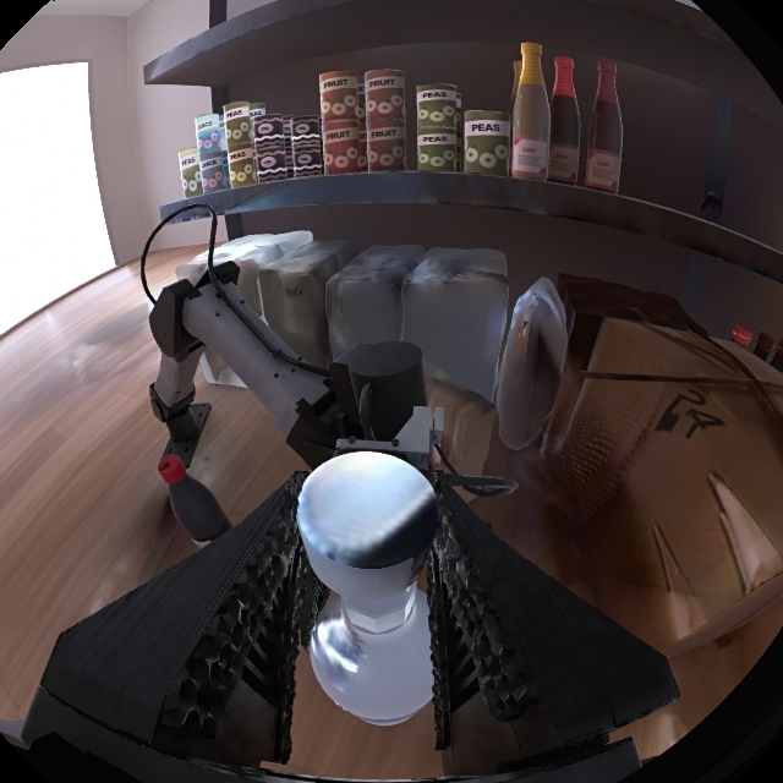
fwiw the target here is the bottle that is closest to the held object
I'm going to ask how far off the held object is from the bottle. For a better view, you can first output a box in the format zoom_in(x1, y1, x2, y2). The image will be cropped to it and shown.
zoom_in(260, 470, 470, 680)
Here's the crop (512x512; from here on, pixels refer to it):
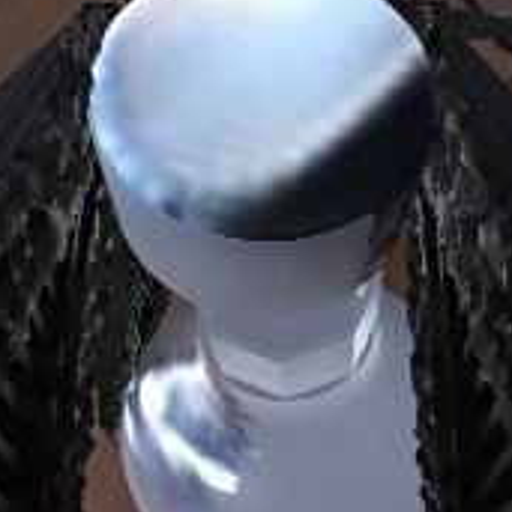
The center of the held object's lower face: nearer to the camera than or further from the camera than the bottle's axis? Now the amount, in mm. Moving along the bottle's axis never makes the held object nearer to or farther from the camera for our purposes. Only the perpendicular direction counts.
3.2 mm nearer
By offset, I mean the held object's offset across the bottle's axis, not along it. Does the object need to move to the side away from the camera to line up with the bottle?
Yes
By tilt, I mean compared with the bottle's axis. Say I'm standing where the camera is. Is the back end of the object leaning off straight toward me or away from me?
Toward
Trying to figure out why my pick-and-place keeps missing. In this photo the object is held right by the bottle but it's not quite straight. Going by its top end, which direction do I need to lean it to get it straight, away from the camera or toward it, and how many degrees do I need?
Away from the camera, 2°
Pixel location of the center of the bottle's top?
(279, 271)
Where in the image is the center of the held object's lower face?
(260, 184)
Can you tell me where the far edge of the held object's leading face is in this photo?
(243, 67)
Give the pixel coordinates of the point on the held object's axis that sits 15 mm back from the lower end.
(260, 119)
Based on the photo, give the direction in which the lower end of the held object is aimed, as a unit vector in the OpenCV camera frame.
[-0.05, 0.79, 0.61]
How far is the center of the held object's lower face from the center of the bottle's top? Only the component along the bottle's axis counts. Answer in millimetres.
34.0 mm
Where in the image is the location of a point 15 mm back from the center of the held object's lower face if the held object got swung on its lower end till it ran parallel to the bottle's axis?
(249, 116)
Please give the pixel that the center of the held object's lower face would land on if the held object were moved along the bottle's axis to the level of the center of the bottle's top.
(279, 291)
